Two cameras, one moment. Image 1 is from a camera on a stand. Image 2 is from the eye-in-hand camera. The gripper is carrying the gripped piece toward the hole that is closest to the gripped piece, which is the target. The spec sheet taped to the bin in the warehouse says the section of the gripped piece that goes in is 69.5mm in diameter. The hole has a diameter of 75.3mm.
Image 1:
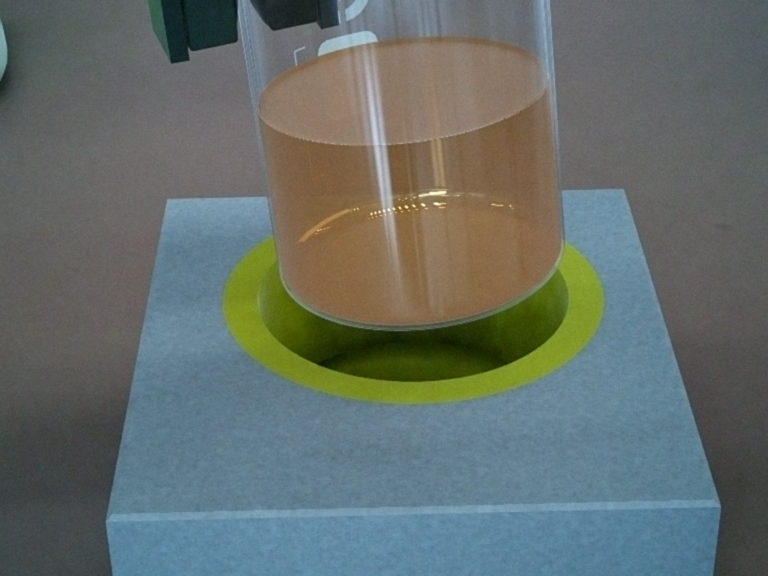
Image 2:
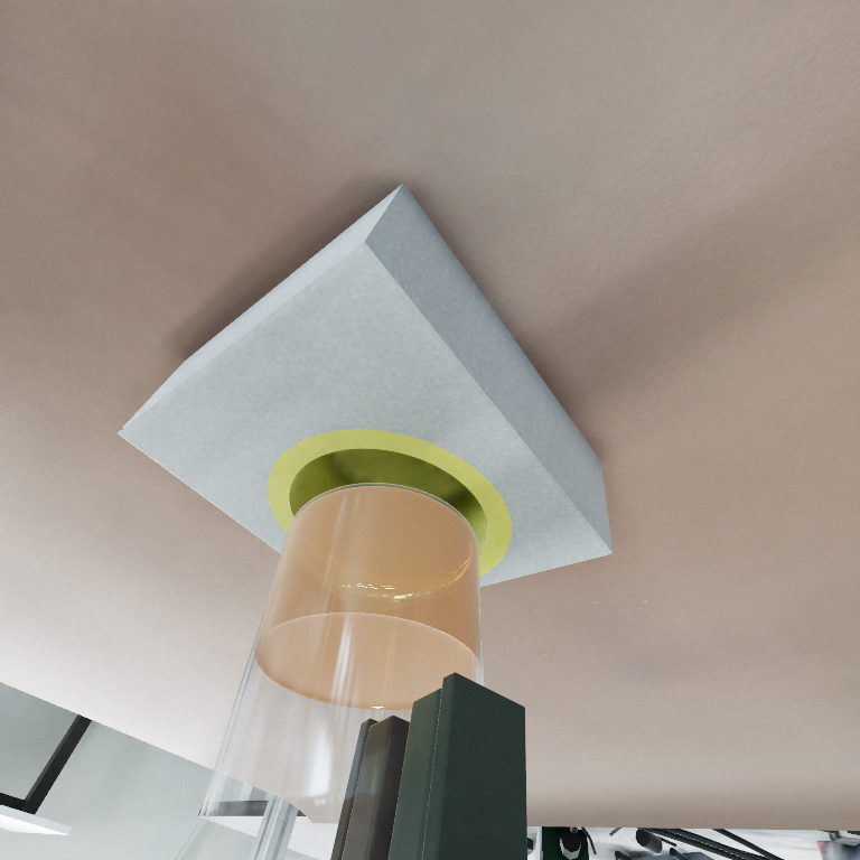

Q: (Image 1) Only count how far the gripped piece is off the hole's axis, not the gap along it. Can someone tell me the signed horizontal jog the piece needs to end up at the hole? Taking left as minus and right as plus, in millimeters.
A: -3 mm

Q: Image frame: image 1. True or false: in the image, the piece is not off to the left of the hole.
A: True

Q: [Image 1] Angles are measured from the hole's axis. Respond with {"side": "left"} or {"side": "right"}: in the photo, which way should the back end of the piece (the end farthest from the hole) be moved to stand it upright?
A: {"side": "right"}

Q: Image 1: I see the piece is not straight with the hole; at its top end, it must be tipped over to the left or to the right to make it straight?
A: It must be tipped to the right.

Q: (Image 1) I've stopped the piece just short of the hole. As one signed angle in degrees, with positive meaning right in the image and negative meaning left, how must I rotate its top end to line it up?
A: 6°

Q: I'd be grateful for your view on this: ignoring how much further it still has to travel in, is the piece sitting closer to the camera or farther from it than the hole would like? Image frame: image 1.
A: farther

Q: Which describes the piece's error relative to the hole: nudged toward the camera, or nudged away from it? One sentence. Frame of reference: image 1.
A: It's nudged away from the camera.

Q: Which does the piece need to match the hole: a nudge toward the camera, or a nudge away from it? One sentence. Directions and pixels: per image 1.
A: It needs a nudge toward the camera.

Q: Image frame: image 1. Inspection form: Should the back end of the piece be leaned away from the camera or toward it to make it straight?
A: The back end should be leaned 4° toward the camera.

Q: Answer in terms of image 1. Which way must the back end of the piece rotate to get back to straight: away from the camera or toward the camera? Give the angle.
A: Toward the camera, 4°
